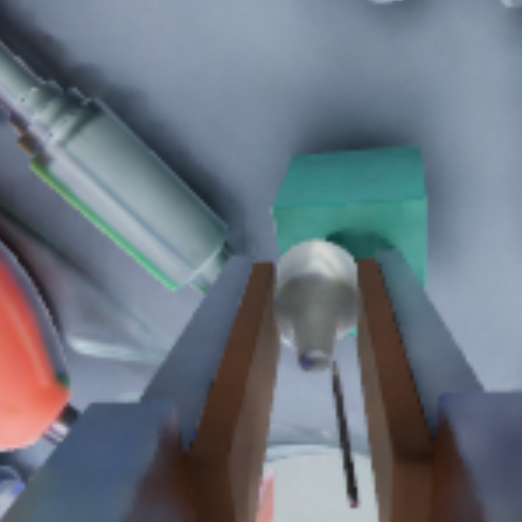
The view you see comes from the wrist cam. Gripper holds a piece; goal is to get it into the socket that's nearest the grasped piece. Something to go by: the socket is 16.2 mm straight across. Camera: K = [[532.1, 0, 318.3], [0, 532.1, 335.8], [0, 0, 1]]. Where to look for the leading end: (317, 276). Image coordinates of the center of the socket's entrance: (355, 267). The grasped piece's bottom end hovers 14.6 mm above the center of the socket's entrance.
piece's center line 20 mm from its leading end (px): (314, 362)
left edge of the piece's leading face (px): (276, 271)
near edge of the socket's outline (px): (362, 228)
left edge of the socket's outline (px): (311, 260)
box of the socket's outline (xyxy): [312, 227, 399, 303]
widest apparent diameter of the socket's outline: 88 px
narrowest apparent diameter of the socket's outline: 75 px
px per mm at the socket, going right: 5.4
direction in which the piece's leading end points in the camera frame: [0.02, -0.64, 0.77]
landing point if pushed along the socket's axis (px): (326, 233)
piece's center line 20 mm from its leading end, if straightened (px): (298, 358)
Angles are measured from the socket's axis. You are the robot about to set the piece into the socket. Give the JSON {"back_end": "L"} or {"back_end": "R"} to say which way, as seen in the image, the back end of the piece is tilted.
{"back_end": "R"}
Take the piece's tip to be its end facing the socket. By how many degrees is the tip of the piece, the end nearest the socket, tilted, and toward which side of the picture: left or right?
6° to the left
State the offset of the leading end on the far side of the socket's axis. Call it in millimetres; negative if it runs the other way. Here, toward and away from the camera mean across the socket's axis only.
-6.1
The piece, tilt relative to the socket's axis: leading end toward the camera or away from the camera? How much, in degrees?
toward, 1 deg
